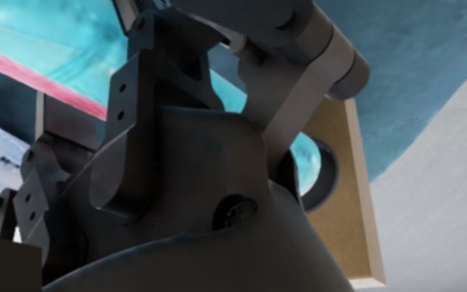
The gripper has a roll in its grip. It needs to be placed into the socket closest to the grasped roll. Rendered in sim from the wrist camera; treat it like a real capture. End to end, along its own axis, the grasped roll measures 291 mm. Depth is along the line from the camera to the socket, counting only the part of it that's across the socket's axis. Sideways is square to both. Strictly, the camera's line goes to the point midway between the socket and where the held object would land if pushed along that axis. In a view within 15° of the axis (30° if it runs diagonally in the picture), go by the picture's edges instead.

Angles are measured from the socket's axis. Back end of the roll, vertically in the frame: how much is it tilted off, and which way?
5°, down
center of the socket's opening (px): (298, 175)
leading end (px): (289, 167)
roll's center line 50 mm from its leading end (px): (240, 139)
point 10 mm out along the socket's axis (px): (290, 169)
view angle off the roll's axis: 38 degrees
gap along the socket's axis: 11.9 mm
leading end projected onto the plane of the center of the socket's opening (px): (298, 174)
